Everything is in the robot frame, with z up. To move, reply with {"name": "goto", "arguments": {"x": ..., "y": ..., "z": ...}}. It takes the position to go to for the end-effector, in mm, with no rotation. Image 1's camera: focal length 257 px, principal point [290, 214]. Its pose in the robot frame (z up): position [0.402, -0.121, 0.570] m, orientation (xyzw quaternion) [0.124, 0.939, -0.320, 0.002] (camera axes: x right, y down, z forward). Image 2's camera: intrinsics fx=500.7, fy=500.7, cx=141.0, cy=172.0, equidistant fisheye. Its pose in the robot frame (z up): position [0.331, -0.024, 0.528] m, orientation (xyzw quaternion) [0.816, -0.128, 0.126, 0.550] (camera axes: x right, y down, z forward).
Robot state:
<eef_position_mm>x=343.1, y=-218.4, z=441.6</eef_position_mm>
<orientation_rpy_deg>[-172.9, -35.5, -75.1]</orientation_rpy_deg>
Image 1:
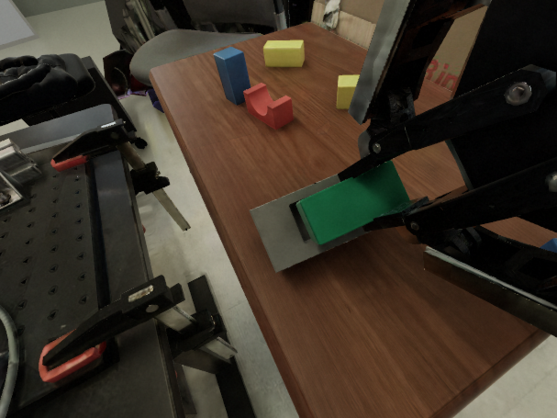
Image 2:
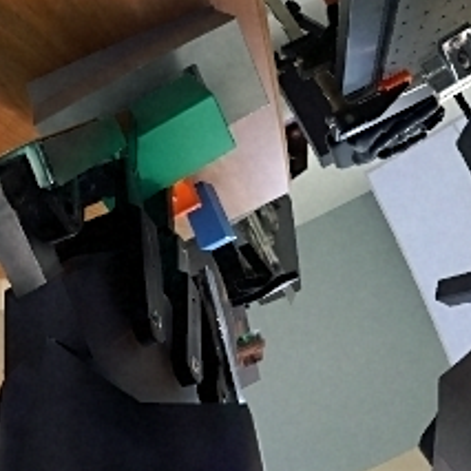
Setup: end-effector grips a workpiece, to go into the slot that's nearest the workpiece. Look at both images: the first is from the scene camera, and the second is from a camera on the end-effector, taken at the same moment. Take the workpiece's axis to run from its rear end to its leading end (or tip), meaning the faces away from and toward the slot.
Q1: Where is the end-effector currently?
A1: x=343.1, y=-218.4, z=441.6
